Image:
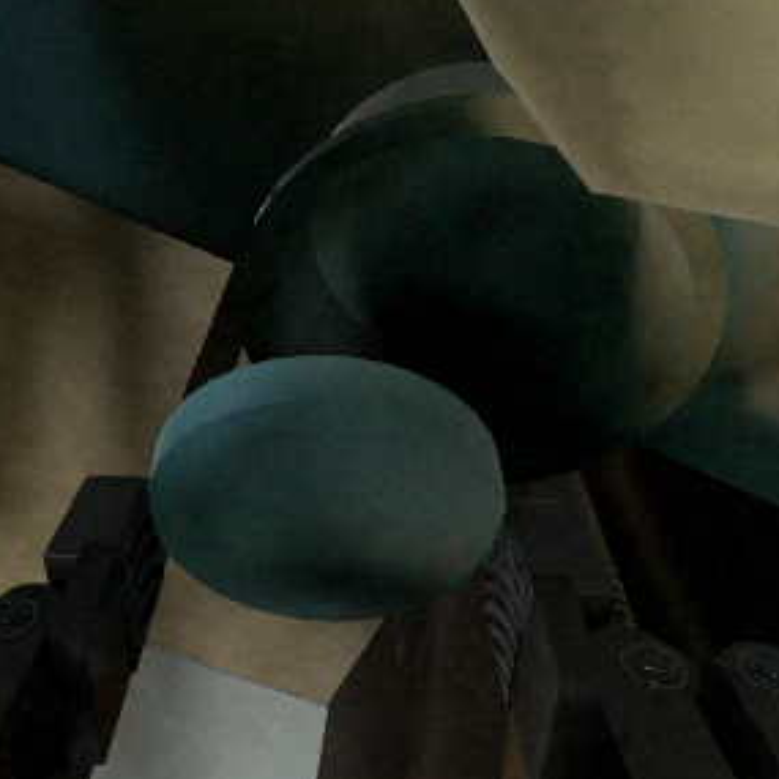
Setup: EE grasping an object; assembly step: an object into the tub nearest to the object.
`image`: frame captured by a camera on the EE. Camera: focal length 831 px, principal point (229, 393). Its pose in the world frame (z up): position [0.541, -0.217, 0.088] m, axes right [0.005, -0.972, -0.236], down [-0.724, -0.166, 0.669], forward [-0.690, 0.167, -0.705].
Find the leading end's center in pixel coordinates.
(323, 468)
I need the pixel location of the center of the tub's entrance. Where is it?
(460, 330)
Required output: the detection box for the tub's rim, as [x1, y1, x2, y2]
[259, 135, 693, 470]
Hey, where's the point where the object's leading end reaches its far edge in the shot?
(317, 560)
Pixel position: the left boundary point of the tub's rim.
(258, 306)
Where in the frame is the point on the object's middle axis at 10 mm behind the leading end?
(321, 530)
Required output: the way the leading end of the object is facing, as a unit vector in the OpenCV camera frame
[0.11, -0.71, 0.70]
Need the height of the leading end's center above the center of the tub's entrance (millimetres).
33
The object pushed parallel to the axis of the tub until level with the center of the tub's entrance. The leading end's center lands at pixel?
(355, 318)
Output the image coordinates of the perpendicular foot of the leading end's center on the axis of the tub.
(449, 487)
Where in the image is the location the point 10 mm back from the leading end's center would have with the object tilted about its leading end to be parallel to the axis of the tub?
(310, 527)
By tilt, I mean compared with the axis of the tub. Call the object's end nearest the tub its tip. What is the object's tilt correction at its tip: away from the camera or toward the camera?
The tip needs 2° away from the camera.
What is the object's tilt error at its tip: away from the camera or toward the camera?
The tip is off by 2° toward the camera.
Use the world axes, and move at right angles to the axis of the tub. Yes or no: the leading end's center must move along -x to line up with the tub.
no
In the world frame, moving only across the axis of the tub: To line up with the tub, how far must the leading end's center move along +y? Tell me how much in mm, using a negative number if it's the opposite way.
-16
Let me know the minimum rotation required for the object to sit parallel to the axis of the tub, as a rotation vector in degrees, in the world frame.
[-7, 2, 0]
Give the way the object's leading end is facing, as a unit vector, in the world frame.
[0.03, 0.13, -0.99]
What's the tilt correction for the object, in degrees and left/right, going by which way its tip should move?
7° right
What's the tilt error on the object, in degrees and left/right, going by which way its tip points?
7° left
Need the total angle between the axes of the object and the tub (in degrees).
8
